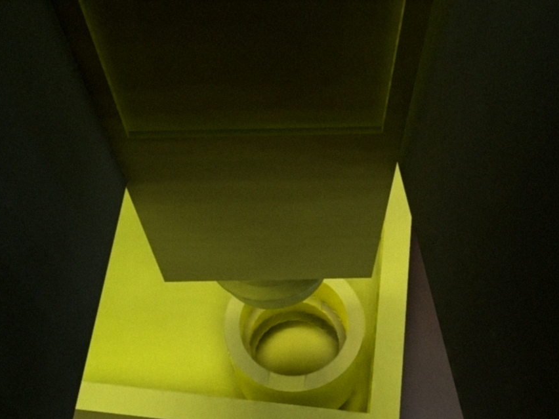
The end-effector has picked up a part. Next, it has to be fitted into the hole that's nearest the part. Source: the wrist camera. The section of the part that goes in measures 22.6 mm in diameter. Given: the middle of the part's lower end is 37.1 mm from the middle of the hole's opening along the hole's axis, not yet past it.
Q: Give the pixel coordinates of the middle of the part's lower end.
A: [273, 258]
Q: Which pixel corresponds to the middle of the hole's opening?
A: [293, 323]
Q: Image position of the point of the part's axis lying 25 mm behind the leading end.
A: [268, 190]
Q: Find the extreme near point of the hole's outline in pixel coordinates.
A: [299, 376]
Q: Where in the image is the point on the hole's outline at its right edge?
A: [348, 317]
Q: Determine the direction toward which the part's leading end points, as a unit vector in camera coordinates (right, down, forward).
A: [0.01, 0.43, 0.90]
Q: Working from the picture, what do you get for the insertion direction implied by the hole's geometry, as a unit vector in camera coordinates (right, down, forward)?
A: [0.04, 0.47, 0.88]
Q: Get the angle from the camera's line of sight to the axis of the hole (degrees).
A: 23
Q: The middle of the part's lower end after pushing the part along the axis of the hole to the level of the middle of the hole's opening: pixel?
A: [283, 334]
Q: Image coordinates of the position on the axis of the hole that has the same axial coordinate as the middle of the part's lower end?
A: [285, 245]
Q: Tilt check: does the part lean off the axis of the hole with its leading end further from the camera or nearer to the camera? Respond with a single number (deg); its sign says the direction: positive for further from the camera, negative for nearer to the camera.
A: 3
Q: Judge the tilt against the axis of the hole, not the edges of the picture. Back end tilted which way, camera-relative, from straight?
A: Toward the camera.
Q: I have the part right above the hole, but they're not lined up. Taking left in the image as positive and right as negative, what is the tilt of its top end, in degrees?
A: -2°
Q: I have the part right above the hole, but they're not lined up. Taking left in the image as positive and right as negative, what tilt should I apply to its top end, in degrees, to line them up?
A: 2°
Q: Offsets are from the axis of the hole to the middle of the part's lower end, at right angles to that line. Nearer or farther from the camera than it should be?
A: nearer
